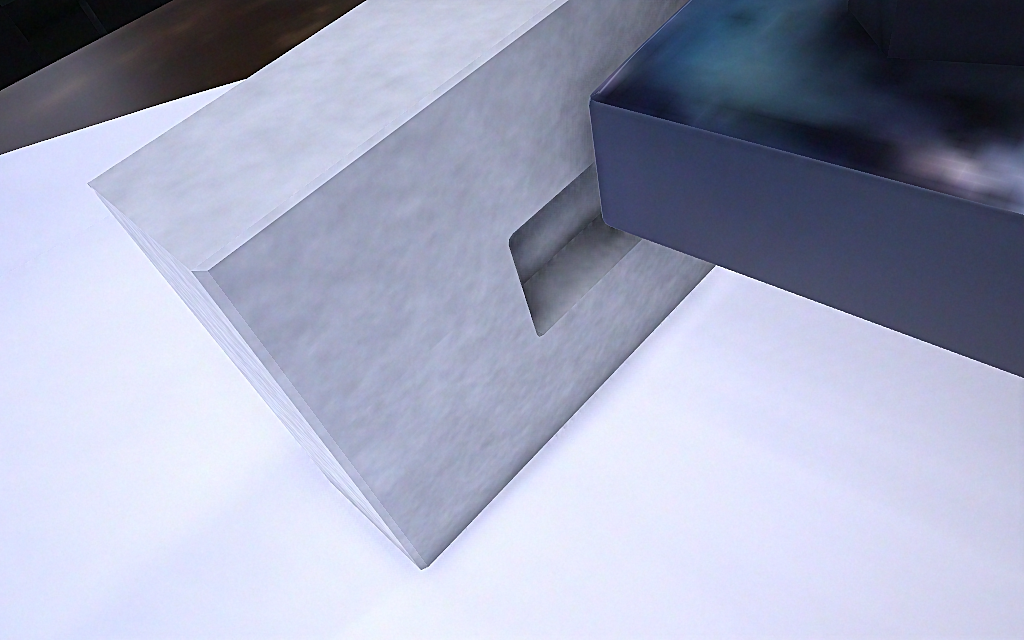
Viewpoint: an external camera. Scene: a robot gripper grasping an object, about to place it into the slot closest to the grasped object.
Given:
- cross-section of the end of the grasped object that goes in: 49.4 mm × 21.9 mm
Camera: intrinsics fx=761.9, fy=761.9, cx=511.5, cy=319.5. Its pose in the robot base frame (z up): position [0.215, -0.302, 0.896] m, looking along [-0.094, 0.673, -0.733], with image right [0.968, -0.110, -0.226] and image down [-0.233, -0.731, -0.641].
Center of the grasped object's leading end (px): [676, 76]
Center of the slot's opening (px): [624, 199]
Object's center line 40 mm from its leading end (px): [958, 134]
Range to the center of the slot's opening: 13.5 cm
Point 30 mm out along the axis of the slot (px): [781, 265]
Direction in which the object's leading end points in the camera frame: [-0.78, -0.35, 0.51]
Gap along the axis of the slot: 5.3 mm
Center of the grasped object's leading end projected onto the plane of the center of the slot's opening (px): [648, 68]
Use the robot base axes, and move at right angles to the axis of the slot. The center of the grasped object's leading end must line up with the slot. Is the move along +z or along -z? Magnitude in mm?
-z, 19.7 mm
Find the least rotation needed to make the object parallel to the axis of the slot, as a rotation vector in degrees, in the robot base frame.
[-1, -1, -7]
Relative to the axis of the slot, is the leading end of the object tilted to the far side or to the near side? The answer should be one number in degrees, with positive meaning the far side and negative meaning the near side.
-6
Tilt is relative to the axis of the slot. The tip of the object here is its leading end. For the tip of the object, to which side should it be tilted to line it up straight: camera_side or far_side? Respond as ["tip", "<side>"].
["tip", "far_side"]
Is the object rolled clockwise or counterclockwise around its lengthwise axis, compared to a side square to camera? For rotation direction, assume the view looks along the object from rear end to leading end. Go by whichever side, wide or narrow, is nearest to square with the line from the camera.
Counterclockwise
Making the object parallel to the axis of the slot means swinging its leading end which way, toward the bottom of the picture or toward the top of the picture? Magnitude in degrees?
Up, 4°
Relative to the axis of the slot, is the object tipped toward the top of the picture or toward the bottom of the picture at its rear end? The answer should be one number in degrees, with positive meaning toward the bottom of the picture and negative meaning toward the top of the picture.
-4
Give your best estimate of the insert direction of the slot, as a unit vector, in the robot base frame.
[-0.63, 0.77, 0.00]
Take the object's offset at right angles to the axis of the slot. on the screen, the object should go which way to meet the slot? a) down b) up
a
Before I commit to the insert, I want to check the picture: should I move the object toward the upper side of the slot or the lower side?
Move it toward the lower side in the picture.
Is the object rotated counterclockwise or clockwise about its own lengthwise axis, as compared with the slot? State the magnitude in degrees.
Clockwise, 3°
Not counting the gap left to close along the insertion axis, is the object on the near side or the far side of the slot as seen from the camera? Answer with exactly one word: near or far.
near
